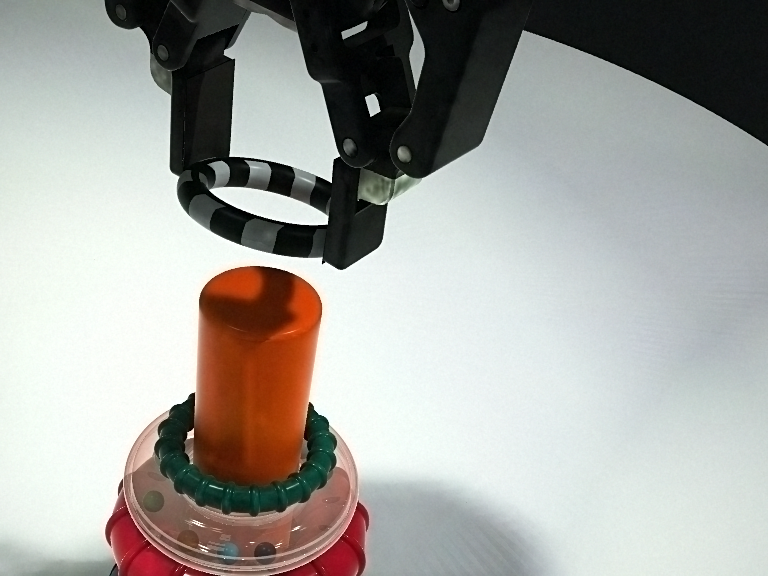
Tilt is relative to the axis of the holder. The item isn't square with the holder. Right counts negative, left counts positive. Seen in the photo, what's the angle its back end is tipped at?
-9°
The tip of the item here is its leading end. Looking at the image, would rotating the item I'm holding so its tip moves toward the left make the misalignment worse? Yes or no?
Yes
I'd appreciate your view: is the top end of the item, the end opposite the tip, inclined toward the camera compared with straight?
No
